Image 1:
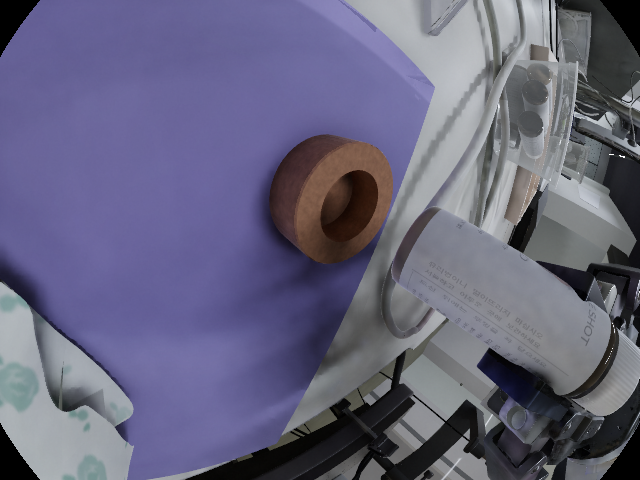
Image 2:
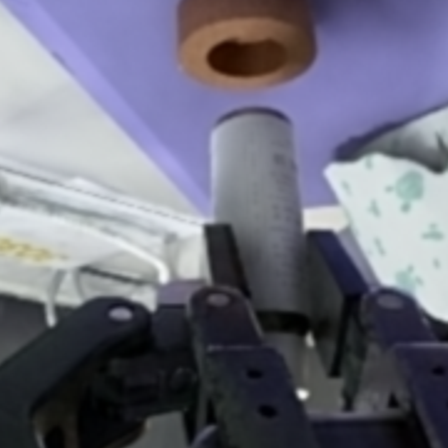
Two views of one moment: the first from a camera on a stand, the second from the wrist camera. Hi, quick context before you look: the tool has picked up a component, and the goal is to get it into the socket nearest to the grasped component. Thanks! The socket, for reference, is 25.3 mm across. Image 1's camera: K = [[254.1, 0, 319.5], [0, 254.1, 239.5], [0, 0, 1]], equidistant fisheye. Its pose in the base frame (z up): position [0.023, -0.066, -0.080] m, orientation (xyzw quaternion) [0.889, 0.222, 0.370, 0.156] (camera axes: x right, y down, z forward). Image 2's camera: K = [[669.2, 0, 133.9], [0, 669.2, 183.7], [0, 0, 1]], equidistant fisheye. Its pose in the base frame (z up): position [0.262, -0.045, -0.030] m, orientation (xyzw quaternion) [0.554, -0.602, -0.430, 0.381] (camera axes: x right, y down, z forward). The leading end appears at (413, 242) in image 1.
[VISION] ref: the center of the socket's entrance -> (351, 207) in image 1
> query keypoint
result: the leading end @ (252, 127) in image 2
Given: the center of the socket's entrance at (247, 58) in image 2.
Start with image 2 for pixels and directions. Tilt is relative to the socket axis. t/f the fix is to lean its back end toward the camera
false
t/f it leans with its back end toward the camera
true
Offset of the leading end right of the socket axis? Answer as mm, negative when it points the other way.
0.2
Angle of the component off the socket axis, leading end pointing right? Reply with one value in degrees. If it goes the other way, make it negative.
-1
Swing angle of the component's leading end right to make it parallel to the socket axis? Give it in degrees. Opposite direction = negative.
1
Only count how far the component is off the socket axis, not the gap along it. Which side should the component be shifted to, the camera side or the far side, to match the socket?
The far side, 2.0 mm.
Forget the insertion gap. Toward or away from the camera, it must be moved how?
Away from the camera
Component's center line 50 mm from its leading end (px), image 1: (561, 338)
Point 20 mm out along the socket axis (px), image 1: (399, 233)
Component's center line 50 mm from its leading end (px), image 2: (261, 294)
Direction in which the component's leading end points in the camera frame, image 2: [0.03, -0.88, 0.48]
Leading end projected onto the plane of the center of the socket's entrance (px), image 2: (248, 54)
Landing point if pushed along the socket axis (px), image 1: (355, 209)
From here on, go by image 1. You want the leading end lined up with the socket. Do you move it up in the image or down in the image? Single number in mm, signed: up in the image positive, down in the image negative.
0.2
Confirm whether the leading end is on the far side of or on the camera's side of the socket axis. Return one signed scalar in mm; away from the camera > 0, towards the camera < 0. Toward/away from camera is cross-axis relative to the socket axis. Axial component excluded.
2.0
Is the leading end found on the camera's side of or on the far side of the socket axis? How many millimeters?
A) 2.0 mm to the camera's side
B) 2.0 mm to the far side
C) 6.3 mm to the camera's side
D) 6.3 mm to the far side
B
